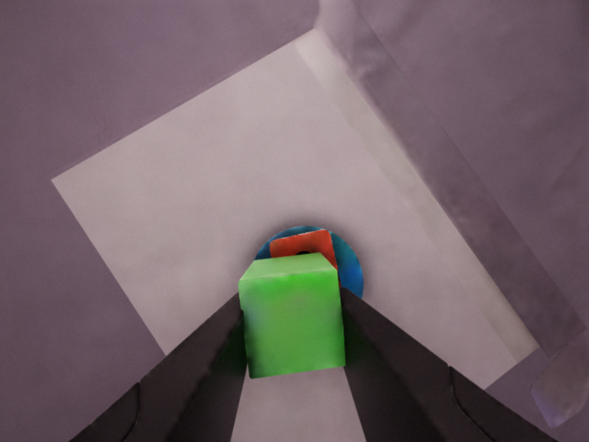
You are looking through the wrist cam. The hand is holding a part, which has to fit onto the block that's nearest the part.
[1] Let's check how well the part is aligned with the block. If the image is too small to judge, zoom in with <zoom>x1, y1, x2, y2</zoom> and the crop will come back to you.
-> <zoom>170, 180, 380, 390</zoom>
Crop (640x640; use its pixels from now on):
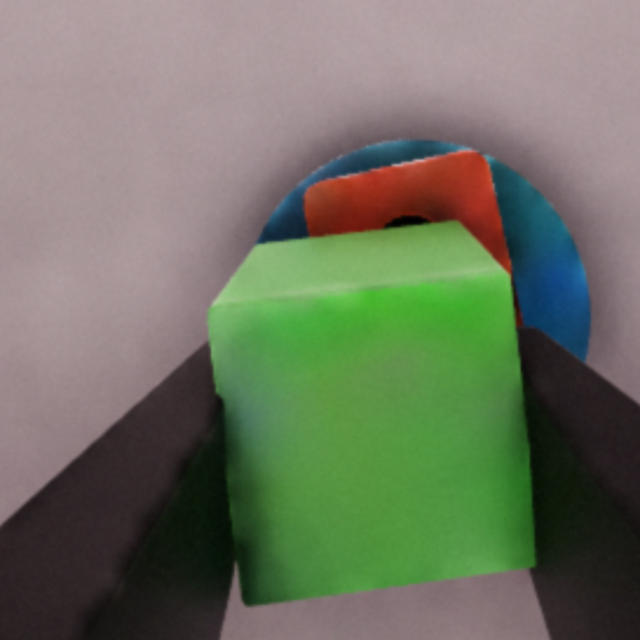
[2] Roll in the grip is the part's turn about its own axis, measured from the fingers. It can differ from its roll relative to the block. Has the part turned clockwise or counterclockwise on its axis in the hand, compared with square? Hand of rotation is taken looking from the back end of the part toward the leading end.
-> counterclockwise
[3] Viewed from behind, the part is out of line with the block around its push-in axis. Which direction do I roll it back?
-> Counterclockwise
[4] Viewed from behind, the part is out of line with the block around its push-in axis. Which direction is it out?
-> Clockwise
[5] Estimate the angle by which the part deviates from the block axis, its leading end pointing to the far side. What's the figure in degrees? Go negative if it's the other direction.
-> -4
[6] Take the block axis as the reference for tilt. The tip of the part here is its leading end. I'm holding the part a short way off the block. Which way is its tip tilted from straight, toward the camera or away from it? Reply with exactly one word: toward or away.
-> toward
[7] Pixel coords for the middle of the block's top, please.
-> (426, 327)
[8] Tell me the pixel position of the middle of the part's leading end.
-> (369, 333)
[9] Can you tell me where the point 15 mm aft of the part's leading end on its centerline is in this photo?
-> (372, 382)
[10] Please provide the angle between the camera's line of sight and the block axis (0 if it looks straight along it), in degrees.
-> 16
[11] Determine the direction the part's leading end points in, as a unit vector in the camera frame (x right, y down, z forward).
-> [-0.04, -0.02, 1.00]
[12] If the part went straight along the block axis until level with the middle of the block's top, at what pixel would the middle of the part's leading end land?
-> (369, 330)
